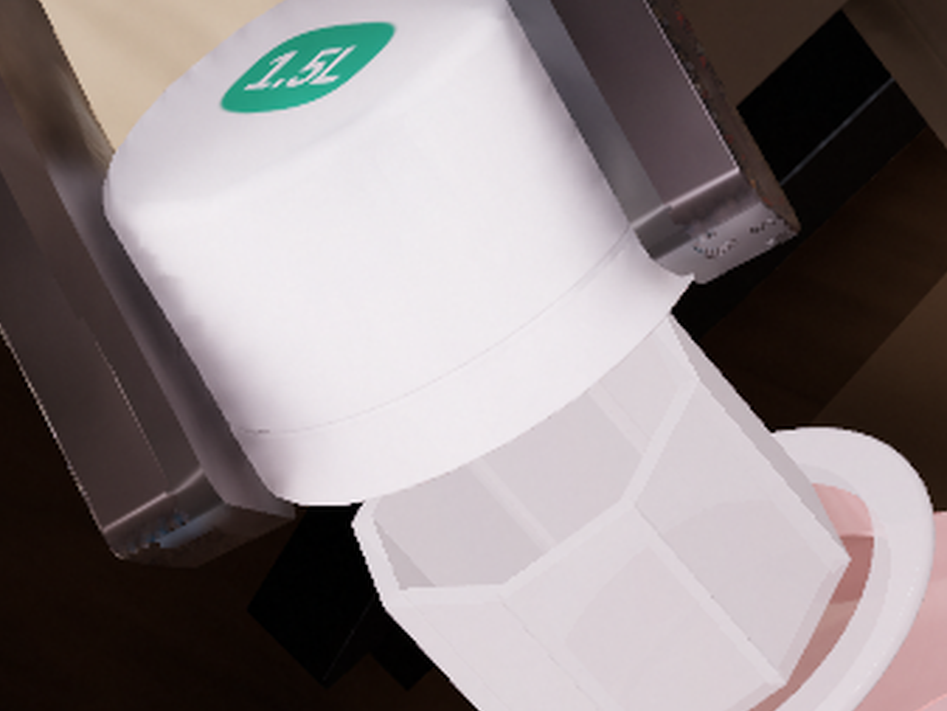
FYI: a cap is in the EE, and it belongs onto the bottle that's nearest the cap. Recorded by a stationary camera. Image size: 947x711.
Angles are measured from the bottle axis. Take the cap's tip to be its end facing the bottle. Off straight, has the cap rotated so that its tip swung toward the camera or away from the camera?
Toward the camera

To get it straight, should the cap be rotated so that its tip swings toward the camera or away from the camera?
Away from the camera

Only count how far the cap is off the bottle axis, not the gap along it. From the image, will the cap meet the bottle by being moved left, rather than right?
Yes

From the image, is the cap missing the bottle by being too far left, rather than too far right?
No

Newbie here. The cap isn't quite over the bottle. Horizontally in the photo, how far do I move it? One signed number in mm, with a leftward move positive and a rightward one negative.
+2.4 mm

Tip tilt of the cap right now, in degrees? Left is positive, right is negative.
+8°
